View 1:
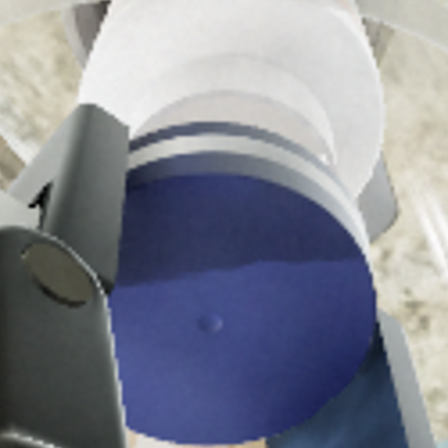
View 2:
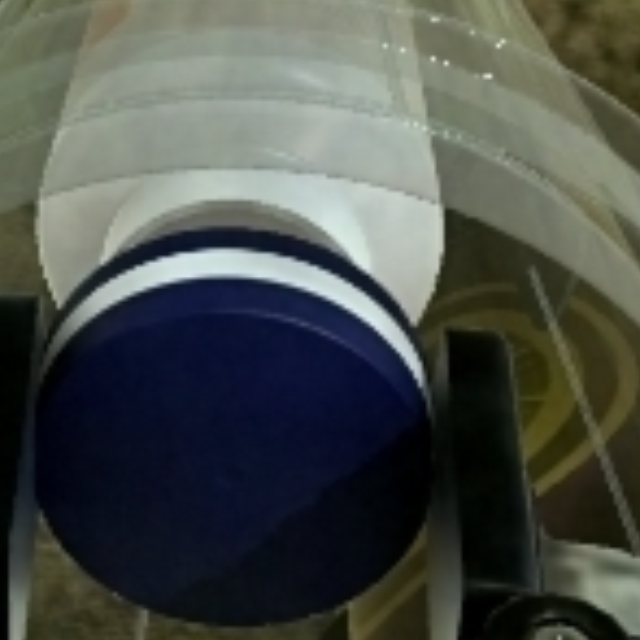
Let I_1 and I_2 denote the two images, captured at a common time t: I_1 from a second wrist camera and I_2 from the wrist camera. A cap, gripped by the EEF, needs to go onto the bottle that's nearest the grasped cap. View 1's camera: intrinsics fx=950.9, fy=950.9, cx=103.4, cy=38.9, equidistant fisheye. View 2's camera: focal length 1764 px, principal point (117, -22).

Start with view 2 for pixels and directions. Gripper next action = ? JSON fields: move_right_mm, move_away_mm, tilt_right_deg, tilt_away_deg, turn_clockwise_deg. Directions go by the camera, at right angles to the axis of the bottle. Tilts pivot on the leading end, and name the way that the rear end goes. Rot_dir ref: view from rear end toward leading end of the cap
{"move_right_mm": -0.5, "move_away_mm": 2.2, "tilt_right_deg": -1, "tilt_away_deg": -5, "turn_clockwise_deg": 0}
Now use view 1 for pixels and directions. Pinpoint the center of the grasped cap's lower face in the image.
(210, 264)
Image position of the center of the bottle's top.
(227, 191)
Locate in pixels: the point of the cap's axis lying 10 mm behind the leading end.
(210, 307)
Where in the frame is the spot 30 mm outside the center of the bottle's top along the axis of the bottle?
(220, 323)
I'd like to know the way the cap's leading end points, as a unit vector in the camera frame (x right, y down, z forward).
[0.10, -0.30, 0.95]
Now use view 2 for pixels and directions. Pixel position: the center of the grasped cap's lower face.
(233, 389)
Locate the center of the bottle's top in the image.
(232, 325)
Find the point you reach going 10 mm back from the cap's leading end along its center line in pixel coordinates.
(230, 454)
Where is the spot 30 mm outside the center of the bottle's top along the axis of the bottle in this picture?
(222, 490)
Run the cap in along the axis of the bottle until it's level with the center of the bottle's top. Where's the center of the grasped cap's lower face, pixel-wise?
(237, 308)
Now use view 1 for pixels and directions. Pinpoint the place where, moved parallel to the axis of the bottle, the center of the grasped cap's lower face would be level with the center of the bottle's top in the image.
(215, 200)
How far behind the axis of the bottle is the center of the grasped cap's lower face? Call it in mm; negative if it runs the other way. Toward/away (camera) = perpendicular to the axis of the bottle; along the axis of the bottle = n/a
1.5
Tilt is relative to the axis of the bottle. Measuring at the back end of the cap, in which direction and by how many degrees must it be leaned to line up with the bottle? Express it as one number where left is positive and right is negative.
+2°
